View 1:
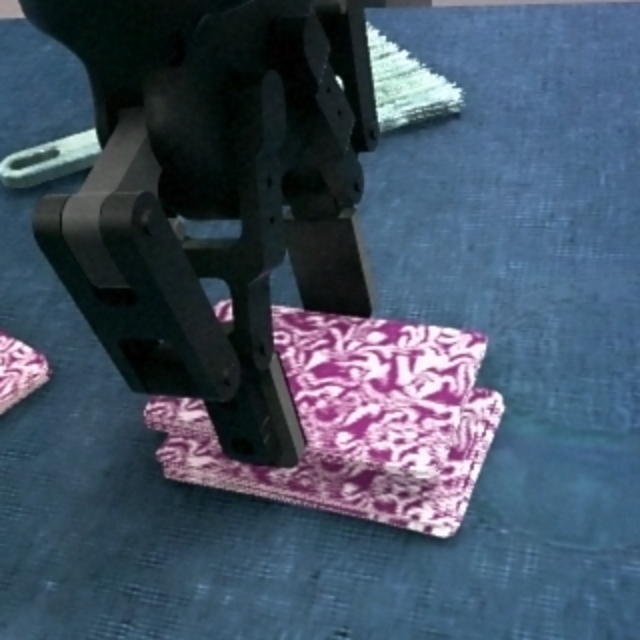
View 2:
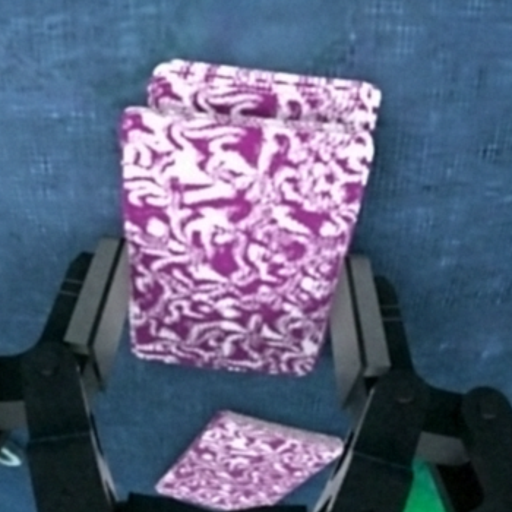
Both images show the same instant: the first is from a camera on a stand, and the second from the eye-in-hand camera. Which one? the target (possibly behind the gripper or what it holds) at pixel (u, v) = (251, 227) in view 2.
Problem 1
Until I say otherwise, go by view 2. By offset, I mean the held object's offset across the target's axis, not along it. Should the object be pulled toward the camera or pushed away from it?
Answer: pulled
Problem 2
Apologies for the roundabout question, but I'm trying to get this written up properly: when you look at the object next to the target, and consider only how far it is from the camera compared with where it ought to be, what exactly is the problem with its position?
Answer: It's too far from the camera
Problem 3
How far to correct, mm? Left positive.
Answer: -4 mm
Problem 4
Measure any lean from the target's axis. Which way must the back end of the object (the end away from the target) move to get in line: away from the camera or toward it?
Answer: Toward it
